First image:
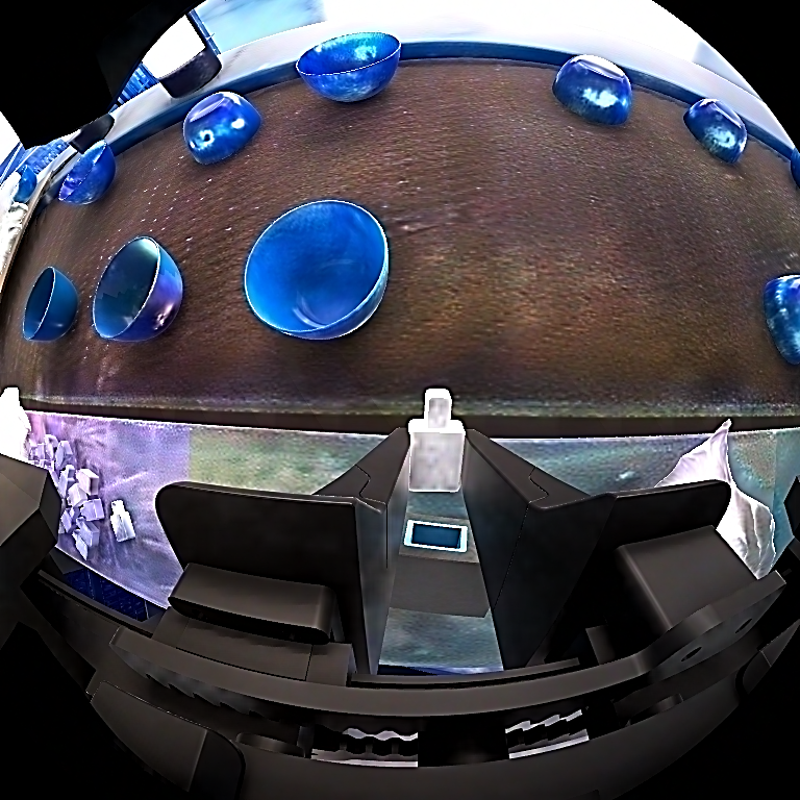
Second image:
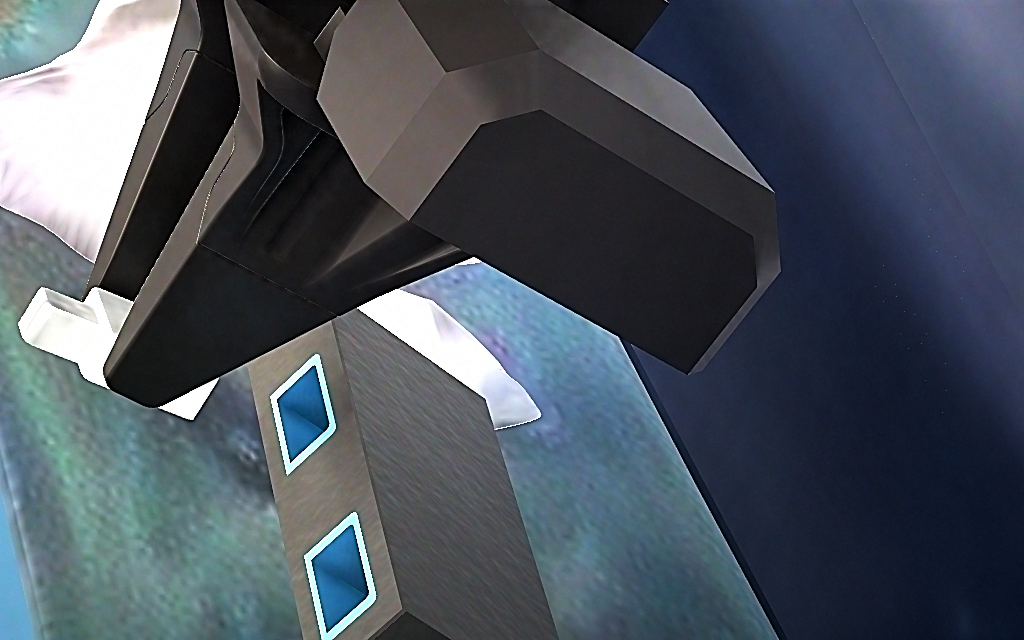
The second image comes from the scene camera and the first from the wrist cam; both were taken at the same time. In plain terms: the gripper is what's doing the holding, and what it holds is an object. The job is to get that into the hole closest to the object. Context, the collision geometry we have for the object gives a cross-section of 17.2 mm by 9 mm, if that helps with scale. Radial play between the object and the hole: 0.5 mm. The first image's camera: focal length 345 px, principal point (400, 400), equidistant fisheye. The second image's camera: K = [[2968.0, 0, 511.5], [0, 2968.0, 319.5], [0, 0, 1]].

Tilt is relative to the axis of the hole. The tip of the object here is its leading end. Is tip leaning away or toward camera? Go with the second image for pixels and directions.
toward
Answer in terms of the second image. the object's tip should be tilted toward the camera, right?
no
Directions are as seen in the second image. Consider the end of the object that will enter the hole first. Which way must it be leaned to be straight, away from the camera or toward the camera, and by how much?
Away from the camera, 2°
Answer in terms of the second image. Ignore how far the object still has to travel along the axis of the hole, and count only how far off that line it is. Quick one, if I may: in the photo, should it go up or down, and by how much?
Up, 4 mm
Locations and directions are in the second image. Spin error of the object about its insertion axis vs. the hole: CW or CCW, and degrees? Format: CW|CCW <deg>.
CCW 7
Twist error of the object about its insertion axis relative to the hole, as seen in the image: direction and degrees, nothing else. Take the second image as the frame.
counterclockwise 7°
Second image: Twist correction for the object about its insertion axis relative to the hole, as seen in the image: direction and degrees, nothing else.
clockwise 7°
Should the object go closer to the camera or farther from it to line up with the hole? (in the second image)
Farther
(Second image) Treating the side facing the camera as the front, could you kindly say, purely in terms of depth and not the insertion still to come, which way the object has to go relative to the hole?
Toward the back
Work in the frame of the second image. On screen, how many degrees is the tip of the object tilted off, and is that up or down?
11°, up
